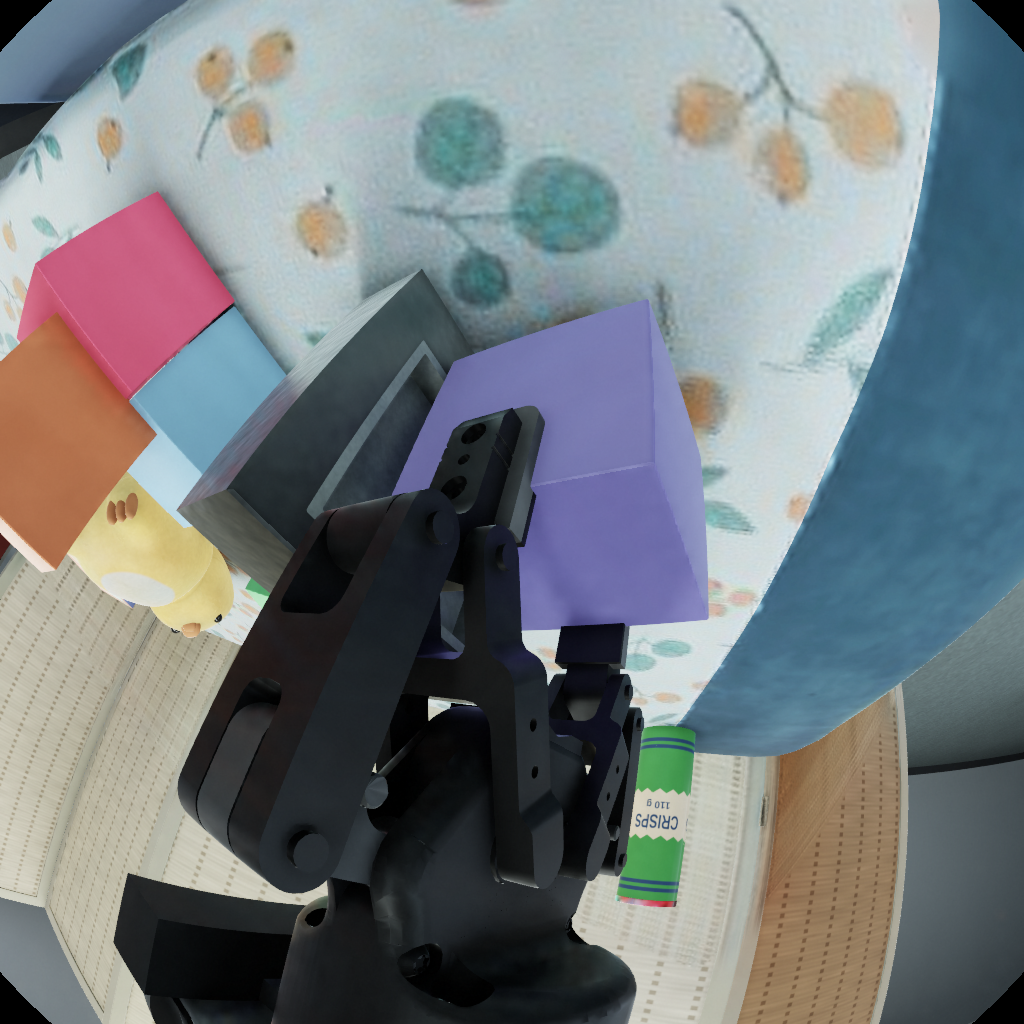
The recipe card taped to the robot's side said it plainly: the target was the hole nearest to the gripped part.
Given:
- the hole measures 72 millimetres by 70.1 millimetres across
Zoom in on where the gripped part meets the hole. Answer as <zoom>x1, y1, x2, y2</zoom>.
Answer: <zoom>350, 260, 880, 790</zoom>
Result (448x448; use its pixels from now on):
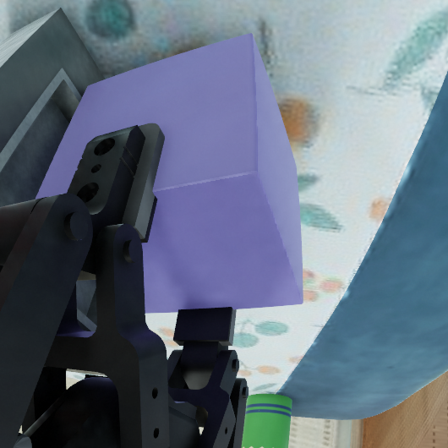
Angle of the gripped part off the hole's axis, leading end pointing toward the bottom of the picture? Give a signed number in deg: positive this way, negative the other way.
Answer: 1
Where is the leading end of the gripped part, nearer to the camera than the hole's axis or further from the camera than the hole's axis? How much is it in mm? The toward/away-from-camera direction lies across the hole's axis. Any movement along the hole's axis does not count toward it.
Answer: further, 17.0 mm
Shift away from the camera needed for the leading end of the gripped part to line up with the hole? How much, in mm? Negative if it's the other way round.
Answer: -17.0
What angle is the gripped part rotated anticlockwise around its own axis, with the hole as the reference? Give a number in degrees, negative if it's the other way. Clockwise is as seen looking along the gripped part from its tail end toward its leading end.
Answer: 4
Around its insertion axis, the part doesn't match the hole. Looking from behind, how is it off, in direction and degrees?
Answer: Counter-clockwise by 4°
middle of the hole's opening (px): (81, 203)
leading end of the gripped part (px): (110, 200)
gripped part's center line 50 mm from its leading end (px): (226, 178)
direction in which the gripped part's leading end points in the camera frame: [-0.86, 0.14, 0.48]
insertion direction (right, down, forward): [-0.86, 0.13, 0.49]
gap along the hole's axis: 2.2 mm
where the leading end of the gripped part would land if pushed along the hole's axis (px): (105, 201)
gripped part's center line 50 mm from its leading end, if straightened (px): (226, 180)
